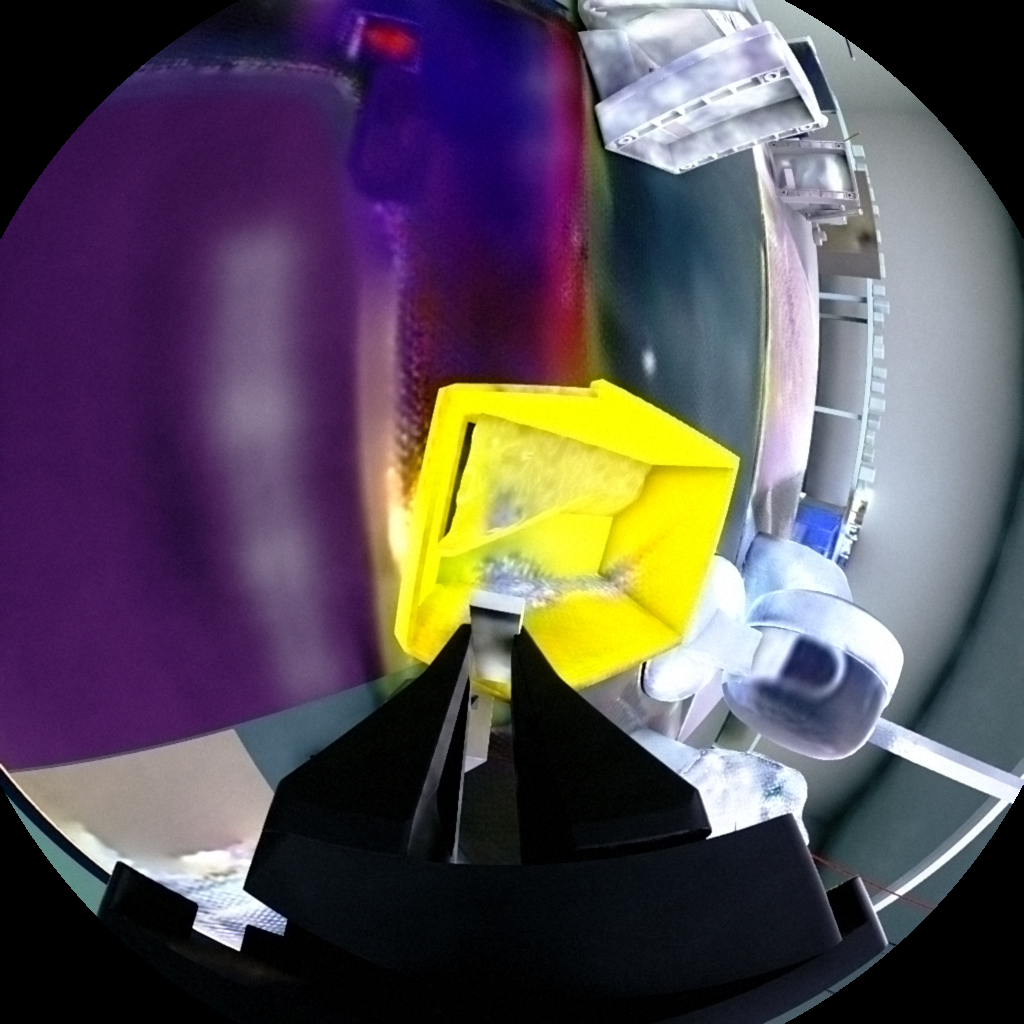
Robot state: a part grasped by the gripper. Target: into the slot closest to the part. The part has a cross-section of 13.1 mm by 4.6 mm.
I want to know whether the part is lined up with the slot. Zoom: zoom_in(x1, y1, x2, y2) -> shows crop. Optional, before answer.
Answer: zoom_in(400, 600, 600, 800)
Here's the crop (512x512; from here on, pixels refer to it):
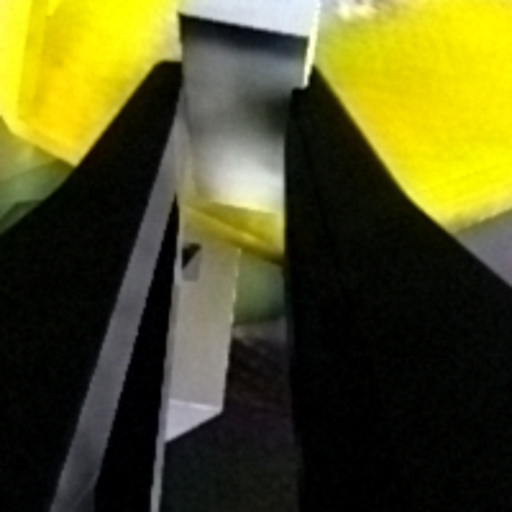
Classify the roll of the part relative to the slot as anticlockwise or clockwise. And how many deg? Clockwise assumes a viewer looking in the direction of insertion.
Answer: clockwise, 5°
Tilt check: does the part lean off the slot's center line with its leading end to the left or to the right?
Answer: right
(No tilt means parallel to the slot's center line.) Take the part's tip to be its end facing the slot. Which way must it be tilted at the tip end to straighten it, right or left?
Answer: left
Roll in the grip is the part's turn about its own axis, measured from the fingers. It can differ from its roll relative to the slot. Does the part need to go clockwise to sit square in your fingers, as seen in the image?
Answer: No
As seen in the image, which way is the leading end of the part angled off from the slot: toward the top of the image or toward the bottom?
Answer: top
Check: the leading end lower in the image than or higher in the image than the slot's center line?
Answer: higher
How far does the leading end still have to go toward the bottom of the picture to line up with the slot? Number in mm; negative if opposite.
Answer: 2
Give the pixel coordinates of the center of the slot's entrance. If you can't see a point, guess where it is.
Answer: (154, 254)
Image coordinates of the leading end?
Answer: (243, 192)
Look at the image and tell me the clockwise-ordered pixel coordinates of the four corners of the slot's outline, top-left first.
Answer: (111, 224), (203, 244), (198, 283), (104, 263)
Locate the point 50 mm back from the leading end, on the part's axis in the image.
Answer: (249, 28)
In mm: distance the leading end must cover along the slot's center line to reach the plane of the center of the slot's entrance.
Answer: 28 mm
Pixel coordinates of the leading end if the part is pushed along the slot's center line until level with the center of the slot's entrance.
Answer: (196, 250)
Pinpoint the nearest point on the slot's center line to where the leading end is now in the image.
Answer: (194, 196)
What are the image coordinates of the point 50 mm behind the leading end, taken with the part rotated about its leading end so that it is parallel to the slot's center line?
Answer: (377, 18)
